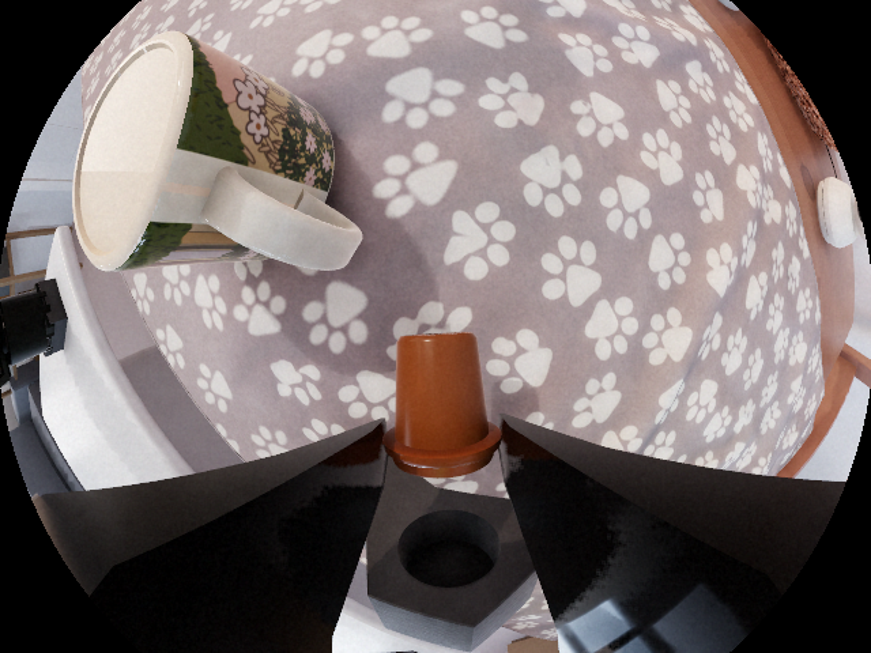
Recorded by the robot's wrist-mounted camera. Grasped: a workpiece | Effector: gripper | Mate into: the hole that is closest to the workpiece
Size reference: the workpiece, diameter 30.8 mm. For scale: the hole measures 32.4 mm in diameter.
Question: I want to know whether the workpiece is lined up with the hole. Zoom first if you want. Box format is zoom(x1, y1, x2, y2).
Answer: zoom(220, 170, 630, 580)
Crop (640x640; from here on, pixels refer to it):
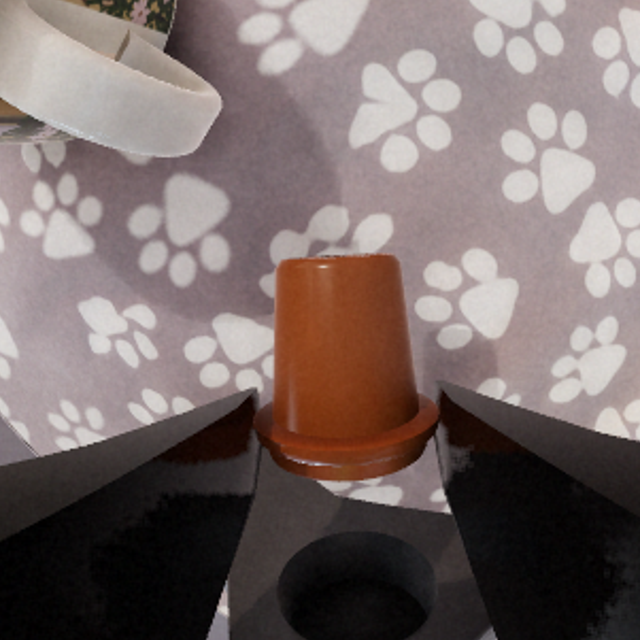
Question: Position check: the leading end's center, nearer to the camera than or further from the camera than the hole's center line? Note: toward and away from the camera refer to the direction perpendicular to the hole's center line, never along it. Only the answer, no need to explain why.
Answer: further
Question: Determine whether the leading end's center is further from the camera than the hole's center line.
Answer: yes
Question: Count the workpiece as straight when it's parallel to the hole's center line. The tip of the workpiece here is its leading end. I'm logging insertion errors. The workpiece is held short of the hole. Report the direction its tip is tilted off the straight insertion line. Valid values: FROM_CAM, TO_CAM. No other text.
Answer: TO_CAM
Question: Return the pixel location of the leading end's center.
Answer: [348, 447]
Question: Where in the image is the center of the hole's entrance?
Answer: [356, 586]
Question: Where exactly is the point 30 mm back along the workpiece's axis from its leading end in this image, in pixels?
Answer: [338, 271]
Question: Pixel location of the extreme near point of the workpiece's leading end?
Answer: [349, 484]
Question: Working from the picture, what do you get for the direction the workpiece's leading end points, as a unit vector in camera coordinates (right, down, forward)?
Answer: [0.05, 1.00, -0.01]
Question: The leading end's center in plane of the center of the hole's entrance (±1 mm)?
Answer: no
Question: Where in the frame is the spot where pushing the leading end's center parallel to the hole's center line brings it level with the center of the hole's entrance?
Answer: [354, 568]
